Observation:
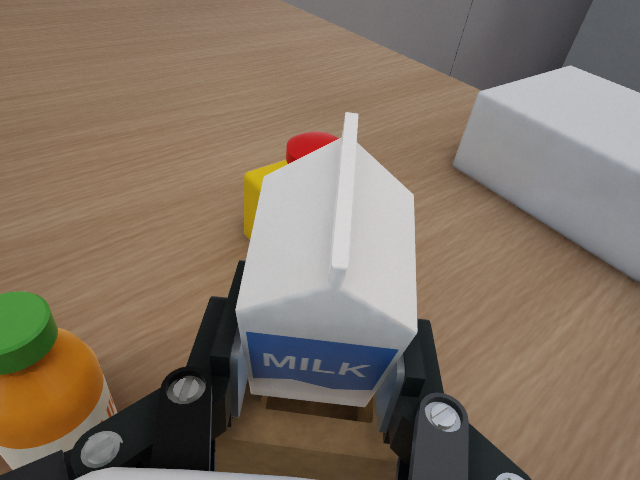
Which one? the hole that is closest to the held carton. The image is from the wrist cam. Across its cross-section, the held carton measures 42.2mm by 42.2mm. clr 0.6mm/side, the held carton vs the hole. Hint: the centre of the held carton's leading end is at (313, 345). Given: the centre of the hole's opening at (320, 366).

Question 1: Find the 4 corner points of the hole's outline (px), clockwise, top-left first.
(277, 318), (372, 331), (372, 423), (259, 407)

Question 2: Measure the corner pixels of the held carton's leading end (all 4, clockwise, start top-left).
(268, 290), (369, 302), (365, 408), (250, 394)

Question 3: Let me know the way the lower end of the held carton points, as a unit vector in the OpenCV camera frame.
[-0.08, 0.54, 0.84]

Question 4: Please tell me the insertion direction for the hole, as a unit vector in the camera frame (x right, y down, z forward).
[-0.11, 0.75, 0.66]

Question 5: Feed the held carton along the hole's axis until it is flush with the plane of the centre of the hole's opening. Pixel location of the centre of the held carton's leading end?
(309, 370)

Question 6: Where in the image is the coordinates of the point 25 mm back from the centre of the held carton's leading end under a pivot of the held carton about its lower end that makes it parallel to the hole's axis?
(321, 303)

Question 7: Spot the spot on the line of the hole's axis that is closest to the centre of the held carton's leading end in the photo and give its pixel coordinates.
(325, 341)

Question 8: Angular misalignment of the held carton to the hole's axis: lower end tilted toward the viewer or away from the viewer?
Away

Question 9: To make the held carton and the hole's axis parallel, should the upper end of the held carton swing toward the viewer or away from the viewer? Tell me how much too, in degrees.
16° away

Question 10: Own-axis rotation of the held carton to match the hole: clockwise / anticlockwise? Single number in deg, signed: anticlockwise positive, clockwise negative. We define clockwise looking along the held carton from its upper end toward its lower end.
-1

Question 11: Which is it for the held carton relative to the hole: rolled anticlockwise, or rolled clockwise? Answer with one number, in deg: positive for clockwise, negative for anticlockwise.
-1

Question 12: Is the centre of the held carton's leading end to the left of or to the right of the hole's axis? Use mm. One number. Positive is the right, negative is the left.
-4.3

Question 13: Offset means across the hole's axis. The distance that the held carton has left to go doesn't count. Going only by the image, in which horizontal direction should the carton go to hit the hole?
Rightward

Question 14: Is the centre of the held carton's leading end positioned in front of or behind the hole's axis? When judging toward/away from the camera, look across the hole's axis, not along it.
In front

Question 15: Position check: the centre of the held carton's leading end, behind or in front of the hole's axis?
In front

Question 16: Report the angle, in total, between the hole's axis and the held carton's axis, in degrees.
16
